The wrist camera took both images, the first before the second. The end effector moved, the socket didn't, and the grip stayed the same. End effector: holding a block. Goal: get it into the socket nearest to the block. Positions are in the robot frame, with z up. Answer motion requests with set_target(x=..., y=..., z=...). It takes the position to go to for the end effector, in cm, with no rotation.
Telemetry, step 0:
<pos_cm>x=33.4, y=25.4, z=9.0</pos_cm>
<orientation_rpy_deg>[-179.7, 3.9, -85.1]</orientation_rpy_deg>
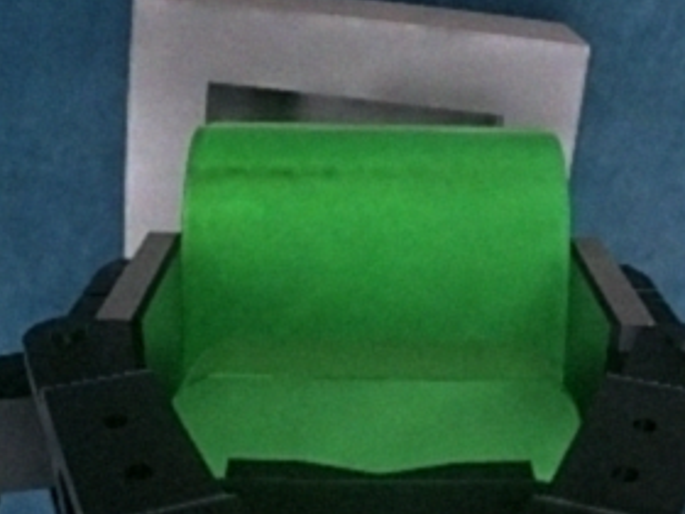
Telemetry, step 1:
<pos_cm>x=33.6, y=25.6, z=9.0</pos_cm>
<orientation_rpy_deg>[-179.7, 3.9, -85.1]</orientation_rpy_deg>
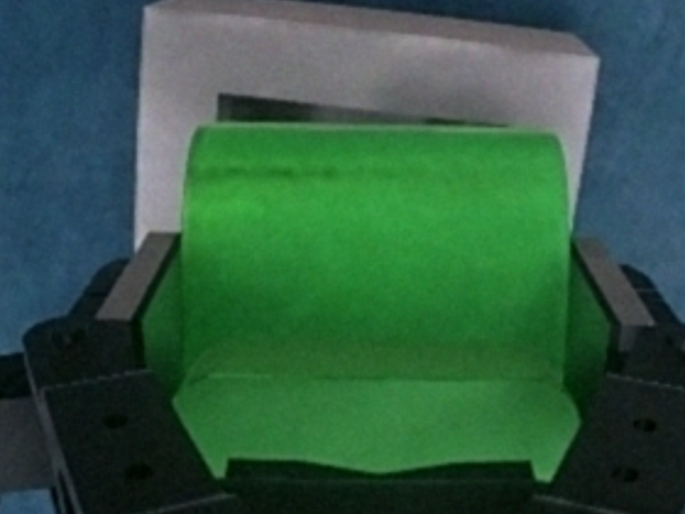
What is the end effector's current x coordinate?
33.6 cm

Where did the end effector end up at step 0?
x=33.4, y=25.4, z=9.0
